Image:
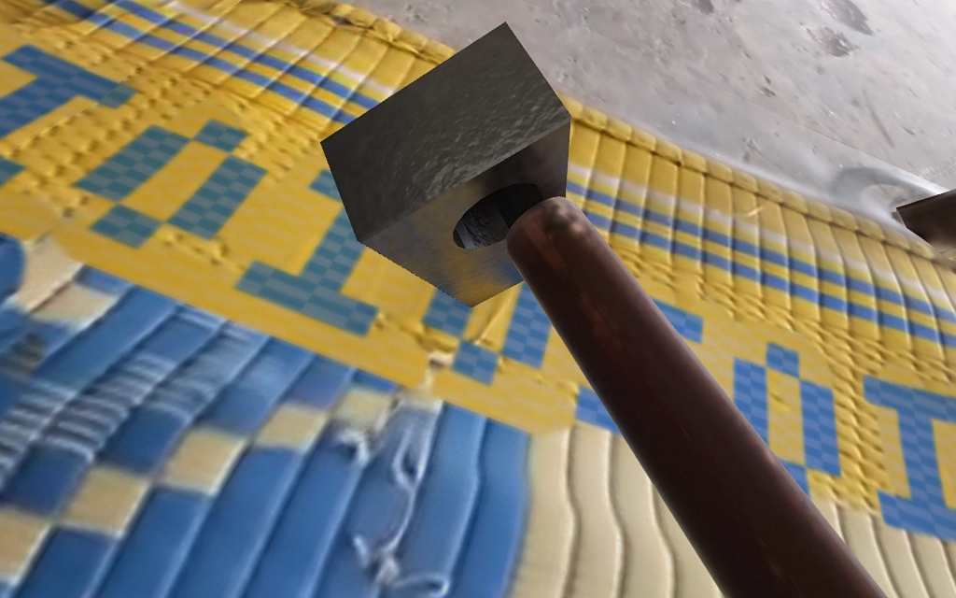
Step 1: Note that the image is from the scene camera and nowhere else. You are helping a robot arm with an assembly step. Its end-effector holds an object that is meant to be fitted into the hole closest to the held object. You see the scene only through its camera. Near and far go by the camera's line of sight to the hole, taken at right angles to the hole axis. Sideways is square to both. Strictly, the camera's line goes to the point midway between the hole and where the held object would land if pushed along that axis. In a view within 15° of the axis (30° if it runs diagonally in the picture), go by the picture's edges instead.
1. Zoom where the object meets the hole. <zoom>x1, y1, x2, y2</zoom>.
<zoom>370, 40, 870, 540</zoom>
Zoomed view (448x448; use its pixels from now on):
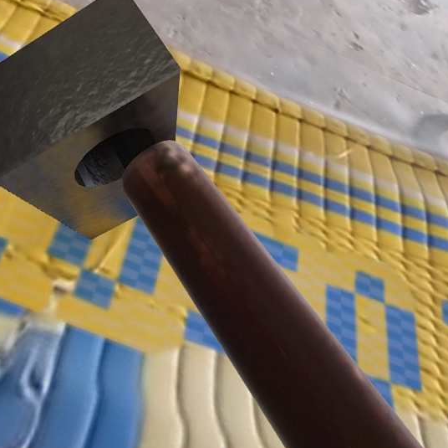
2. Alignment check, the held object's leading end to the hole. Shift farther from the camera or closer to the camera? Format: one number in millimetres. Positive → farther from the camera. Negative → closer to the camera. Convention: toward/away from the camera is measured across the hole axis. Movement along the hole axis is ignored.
-8.0
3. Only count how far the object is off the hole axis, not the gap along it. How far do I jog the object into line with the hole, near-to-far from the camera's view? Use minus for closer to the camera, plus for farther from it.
-8.0 mm
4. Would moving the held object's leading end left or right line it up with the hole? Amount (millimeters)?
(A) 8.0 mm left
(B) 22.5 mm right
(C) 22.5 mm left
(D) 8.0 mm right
A
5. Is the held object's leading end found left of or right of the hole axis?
right
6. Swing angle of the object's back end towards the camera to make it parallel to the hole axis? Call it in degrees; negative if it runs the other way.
-4
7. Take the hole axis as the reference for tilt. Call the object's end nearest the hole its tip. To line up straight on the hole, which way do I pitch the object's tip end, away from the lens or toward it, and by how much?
Toward the lens, 4°
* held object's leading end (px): x=150, y=165
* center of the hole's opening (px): x=115, y=160
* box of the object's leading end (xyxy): [120, 138, 180, 188]
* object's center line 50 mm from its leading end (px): x=257, y=318
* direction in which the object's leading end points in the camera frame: [-0.45, -0.82, 0.35]
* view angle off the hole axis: 63°
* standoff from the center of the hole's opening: 3.5 mm
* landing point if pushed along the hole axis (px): x=144, y=156
